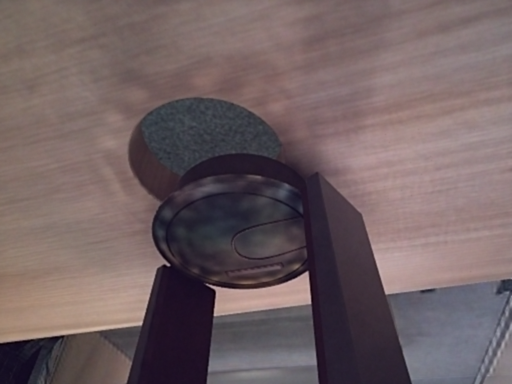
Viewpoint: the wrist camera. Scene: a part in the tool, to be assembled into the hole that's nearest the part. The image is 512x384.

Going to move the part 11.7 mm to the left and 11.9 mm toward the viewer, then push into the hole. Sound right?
Yes. It's already straight, so go ahead.

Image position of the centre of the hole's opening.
(207, 166)

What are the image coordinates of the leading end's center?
(243, 206)

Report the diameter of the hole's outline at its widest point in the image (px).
157 px

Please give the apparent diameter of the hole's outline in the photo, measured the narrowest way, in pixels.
117 px

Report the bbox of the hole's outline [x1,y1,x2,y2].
[129, 98, 285, 217]

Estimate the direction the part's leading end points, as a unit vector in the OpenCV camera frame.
[0.01, -0.70, 0.71]

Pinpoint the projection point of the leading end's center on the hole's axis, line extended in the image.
(206, 173)

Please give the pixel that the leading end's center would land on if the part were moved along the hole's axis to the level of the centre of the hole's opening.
(243, 199)
